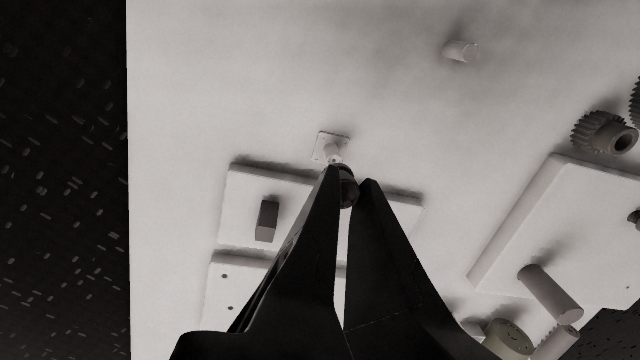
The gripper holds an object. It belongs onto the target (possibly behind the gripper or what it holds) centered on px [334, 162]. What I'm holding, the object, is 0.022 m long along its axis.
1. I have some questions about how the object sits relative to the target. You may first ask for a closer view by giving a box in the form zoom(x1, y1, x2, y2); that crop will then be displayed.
zoom(270, 130, 380, 240)
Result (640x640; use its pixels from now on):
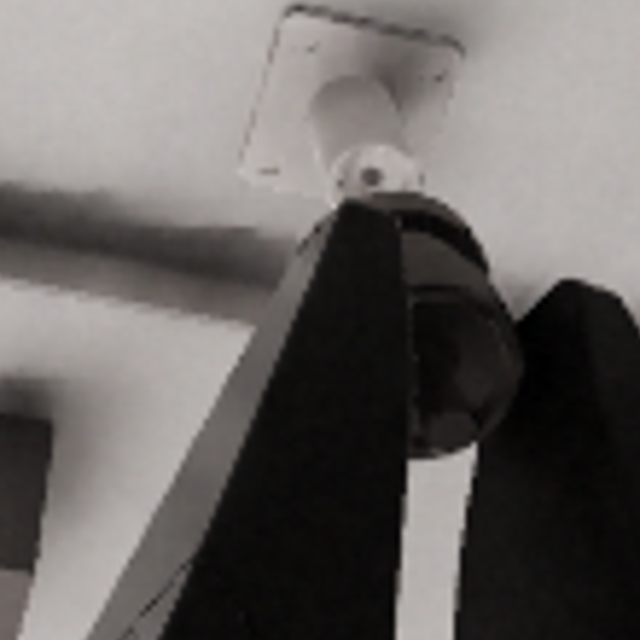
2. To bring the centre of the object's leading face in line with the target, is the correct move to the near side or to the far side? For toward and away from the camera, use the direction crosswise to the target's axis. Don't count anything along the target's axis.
far side
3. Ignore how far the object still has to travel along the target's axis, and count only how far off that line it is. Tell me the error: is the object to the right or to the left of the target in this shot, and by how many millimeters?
To the left, 1.5 millimeters
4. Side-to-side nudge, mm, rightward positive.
1.5 mm
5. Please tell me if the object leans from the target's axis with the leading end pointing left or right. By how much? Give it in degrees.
left, 3°
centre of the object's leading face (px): (386,279)
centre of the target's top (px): (374,187)
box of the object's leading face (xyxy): [288, 188, 482, 366]
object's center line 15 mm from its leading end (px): (428,376)
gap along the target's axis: 21.2 mm
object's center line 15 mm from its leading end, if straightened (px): (420,386)
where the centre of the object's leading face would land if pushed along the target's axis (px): (347,160)
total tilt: 3°
